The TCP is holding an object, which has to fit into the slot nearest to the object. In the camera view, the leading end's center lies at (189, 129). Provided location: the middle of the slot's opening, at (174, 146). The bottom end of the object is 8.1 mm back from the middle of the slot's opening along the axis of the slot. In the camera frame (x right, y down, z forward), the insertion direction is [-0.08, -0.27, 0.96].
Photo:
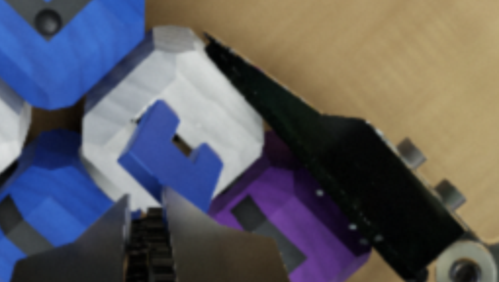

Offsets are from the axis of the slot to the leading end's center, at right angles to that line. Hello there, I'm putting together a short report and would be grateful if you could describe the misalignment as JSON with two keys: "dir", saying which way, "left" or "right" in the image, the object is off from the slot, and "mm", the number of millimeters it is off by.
{"dir": "right", "mm": 3.0}

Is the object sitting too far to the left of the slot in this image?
No

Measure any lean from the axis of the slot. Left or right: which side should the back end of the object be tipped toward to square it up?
Right

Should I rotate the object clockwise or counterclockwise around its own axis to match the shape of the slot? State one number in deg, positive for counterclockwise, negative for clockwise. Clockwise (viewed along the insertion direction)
-1.4

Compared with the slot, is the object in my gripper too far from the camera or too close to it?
It's too close to the camera.

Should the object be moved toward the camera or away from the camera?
away from the camera

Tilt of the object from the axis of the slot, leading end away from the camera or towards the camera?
Towards
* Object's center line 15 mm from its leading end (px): (170, 170)
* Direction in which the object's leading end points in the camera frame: [0.18, -0.37, 0.91]
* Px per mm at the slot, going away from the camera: 5.2
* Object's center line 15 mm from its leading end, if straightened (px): (195, 161)
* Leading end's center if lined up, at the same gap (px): (177, 163)
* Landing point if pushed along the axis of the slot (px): (186, 114)
